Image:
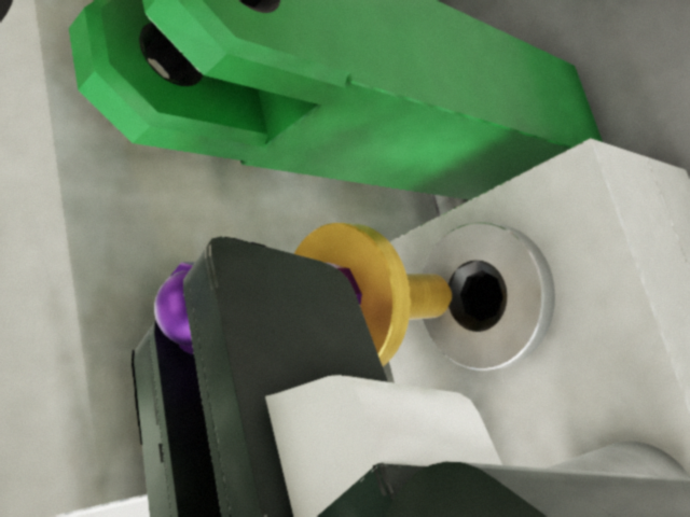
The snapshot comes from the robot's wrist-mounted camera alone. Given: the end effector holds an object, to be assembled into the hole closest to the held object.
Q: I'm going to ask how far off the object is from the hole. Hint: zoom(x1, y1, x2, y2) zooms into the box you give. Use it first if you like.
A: zoom(280, 170, 540, 430)
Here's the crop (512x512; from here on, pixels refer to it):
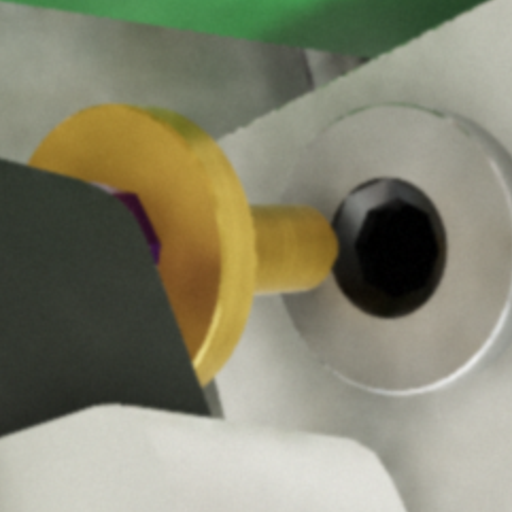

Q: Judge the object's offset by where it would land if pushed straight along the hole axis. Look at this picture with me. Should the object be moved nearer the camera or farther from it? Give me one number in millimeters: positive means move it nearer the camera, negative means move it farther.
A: +7 mm

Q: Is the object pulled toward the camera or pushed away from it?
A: pushed

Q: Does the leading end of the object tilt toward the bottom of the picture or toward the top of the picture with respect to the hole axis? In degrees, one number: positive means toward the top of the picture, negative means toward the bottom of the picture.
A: 1
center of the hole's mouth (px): (385, 247)
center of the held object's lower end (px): (317, 246)
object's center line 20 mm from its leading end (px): (174, 253)

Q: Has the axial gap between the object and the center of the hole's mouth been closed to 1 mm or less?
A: yes
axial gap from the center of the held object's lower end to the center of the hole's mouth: 0 mm
